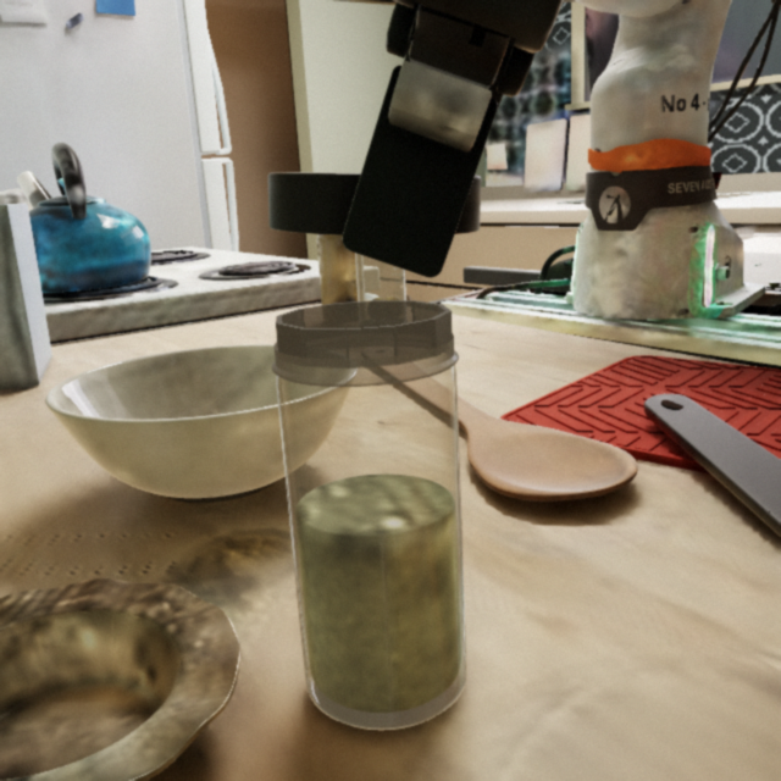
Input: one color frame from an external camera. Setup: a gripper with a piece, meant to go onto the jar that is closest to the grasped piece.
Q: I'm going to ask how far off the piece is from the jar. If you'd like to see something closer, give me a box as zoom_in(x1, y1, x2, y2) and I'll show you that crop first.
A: zoom_in(190, 110, 610, 530)
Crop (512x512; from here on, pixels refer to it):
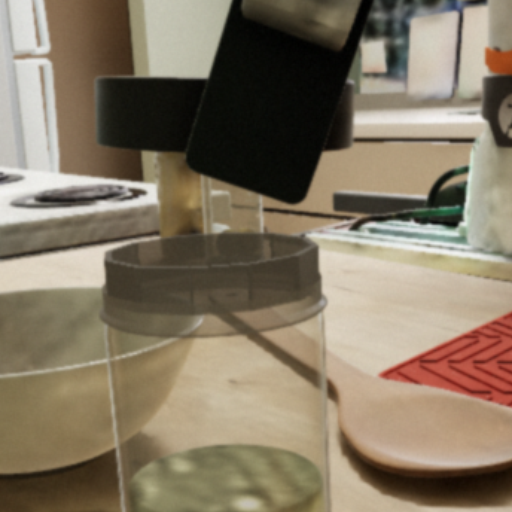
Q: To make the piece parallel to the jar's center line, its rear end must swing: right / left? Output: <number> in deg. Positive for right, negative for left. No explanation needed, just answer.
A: -4
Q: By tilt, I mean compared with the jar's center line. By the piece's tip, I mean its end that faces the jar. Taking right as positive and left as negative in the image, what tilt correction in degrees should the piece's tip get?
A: 4°
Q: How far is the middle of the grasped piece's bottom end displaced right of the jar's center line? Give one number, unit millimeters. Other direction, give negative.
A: 4.4
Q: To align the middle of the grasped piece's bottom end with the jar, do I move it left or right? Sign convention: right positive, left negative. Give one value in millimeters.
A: -4.4
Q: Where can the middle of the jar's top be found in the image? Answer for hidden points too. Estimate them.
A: [210, 247]
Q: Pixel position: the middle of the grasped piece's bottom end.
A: [225, 143]
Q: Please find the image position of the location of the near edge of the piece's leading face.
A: [227, 154]
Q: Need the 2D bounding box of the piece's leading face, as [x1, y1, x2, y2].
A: [97, 135, 352, 154]
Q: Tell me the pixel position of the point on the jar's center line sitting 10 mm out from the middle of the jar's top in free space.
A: [206, 198]
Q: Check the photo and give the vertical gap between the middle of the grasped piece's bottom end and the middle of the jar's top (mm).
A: 20.6
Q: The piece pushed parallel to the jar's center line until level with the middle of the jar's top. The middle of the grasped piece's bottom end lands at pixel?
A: [231, 246]
